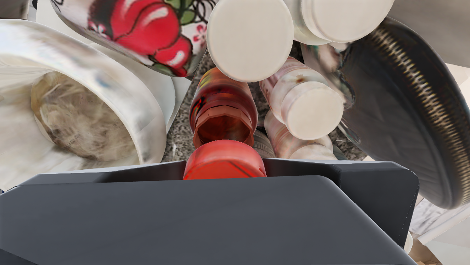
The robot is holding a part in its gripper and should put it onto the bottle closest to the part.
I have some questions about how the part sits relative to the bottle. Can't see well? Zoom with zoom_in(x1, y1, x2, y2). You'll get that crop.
zoom_in(140, 60, 300, 220)
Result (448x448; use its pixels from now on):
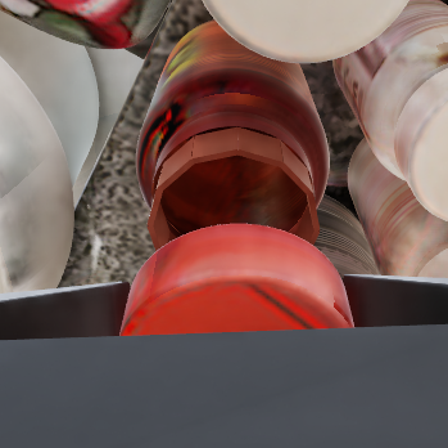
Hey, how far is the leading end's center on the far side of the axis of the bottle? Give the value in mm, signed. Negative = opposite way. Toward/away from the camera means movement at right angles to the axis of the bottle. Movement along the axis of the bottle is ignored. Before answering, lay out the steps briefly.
Leading end at (238, 309), bottle at (234, 228)
Gap along the axis ≈ 19.9 mm
Pushed straight on, it lands at (237, 256)
Its miss has a component of 27.8 px to the far side
Scale that way ≈ 3.44 px/mm
Offset = 27.8 / 3.44 = 8.1 mm
Answer: 8.1
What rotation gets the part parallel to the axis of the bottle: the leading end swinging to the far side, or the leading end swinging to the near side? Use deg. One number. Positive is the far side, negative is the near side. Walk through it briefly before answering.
If it were straight, the part would be seen about 40° from end-on
It's seen about 44° from end-on
Its rear end leans 44 - 40 = 4° to the far side, so its leading end points to the near side
Answer: 4
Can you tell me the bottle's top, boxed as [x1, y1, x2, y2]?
[148, 151, 318, 295]
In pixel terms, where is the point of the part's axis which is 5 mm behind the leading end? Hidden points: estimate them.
(238, 326)
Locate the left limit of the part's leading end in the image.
(128, 311)
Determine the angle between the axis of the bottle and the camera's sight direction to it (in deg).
32 degrees
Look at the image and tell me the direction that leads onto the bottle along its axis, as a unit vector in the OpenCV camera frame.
[-0.05, -0.50, 0.87]
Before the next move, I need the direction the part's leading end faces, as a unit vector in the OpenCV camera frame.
[-0.05, -0.55, 0.83]
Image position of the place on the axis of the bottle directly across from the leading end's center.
(234, 279)
